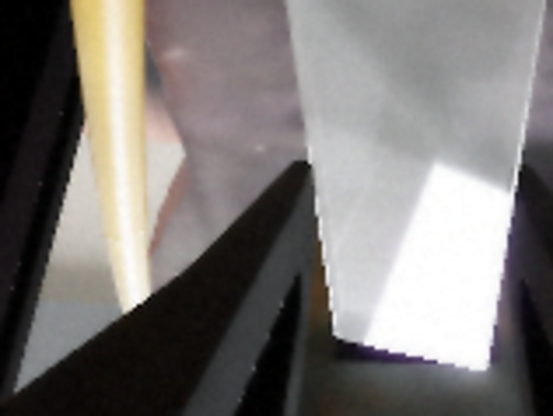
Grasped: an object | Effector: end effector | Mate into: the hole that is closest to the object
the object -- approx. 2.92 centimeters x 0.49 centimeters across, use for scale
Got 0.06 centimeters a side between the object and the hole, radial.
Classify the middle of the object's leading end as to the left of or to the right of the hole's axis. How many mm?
0 mm

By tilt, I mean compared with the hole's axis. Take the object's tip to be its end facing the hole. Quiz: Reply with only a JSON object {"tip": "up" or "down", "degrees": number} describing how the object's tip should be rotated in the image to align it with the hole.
{"tip": "up", "degrees": 11}

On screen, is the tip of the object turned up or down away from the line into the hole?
down

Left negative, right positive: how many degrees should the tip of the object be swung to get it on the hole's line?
5°

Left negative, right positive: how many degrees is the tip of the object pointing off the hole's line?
-5°

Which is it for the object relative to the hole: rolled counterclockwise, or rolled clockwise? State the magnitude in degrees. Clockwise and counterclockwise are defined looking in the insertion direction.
9° clockwise

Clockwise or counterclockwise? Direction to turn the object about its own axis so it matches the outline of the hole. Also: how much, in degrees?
9° counterclockwise

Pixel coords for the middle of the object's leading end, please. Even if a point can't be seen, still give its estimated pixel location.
(411, 341)

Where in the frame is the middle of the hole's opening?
(412, 342)

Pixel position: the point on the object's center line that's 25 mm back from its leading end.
(411, 280)

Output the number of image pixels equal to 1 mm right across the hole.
5.1

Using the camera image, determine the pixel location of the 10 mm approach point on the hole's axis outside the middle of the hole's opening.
(408, 332)

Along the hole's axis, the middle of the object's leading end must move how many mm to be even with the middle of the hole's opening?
Unclear when looking along the axis: about 0 to 16 mm. A look from the side would settle it.

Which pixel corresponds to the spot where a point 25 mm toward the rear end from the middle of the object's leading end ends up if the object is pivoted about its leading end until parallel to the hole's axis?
(400, 312)

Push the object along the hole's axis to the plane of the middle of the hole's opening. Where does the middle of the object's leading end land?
(413, 344)
